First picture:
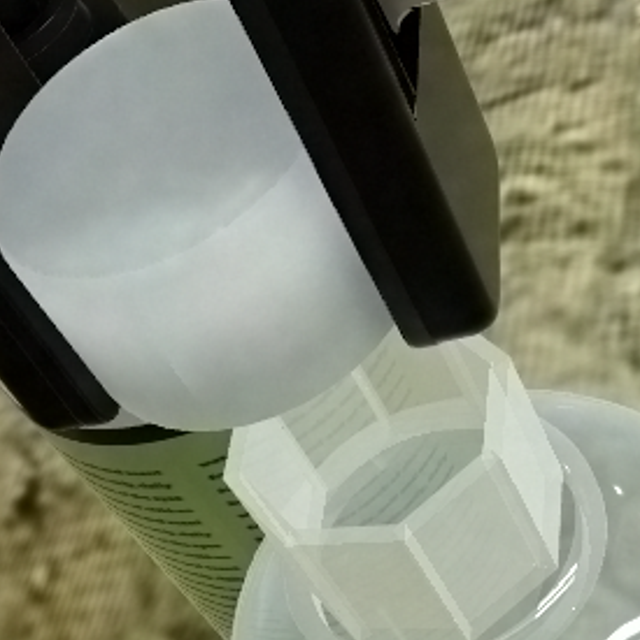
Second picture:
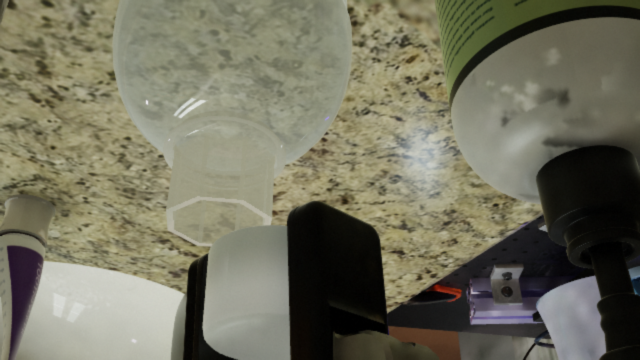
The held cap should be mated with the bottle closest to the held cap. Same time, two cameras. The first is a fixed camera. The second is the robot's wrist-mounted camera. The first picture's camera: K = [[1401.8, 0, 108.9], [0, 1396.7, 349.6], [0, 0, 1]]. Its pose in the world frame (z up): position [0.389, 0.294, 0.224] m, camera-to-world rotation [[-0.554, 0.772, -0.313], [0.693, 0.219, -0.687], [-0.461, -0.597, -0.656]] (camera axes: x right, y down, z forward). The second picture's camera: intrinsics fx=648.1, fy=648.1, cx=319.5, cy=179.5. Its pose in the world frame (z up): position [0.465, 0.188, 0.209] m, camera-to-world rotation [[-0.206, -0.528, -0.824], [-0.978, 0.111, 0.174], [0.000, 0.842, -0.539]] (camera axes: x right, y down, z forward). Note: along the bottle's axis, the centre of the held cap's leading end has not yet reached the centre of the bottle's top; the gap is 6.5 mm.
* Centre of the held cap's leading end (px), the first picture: (250, 284)
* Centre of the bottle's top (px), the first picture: (363, 419)
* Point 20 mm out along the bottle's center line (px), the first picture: (261, 252)
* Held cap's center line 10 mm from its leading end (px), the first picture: (197, 202)
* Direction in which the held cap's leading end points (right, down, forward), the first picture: [0.47, 0.59, 0.66]
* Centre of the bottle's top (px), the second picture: (218, 224)
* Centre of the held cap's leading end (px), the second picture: (277, 257)
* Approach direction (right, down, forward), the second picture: [0.00, -0.84, 0.54]
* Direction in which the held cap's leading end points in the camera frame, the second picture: [0.00, -0.84, 0.55]
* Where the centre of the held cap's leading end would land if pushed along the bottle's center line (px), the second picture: (278, 230)
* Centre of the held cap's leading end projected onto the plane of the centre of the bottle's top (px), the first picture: (280, 332)

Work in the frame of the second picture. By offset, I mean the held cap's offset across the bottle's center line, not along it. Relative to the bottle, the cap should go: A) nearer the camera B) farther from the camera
A

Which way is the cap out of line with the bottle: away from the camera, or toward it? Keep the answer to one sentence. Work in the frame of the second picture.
It is out of line away from the camera.

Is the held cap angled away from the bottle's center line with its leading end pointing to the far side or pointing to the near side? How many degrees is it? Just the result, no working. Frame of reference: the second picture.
0.5 degrees to the far side

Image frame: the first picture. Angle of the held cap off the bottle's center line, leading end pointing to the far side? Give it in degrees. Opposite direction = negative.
0.2
